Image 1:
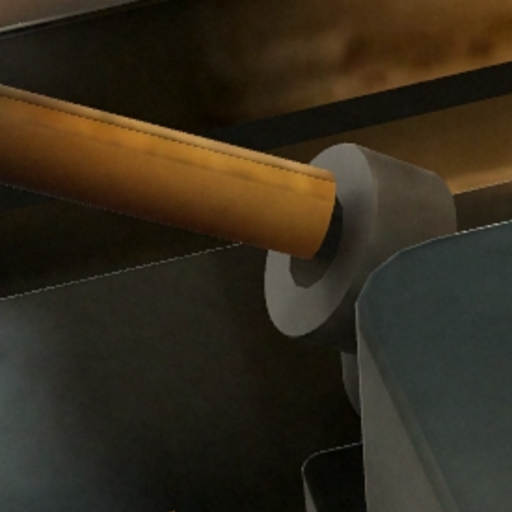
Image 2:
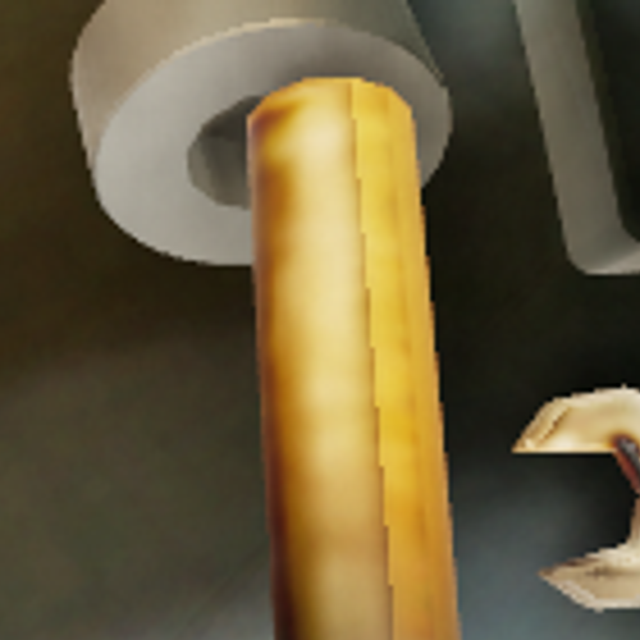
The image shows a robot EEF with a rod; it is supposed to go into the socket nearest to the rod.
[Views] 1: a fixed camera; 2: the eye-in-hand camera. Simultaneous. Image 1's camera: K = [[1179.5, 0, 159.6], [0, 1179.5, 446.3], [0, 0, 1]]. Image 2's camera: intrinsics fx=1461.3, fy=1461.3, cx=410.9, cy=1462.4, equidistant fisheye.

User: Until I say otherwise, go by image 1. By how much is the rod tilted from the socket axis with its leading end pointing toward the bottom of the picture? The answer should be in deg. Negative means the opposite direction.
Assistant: -3.4

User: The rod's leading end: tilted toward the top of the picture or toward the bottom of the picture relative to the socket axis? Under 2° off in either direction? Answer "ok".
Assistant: up

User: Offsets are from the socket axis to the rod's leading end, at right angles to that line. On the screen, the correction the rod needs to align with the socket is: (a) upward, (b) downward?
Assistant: (b) downward

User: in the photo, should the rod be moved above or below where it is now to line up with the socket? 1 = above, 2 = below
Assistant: 2

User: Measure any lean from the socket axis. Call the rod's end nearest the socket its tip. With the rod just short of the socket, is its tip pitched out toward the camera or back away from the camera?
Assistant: Out toward the camera

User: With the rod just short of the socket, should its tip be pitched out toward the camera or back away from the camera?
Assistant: Back away from the camera

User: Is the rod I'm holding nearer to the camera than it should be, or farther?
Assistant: It's nearer than it should be.

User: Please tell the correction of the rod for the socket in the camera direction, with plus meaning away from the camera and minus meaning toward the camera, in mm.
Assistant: +6 mm
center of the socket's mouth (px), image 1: [315, 240]
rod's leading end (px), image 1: [318, 215]
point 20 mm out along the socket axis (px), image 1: [197, 203]
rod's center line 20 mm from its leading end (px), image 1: [184, 181]
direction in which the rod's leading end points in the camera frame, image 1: [0.96, 0.20, 0.19]
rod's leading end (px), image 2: [329, 125]
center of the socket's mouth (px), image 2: [275, 152]
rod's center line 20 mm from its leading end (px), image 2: [343, 315]
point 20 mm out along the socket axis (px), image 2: [325, 307]
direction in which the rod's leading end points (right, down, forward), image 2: [-0.07, -0.97, -0.22]
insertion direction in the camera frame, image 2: [-0.23, -0.97, -0.07]
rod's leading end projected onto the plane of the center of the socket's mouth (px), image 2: [318, 96]
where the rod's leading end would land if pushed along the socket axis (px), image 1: [342, 223]
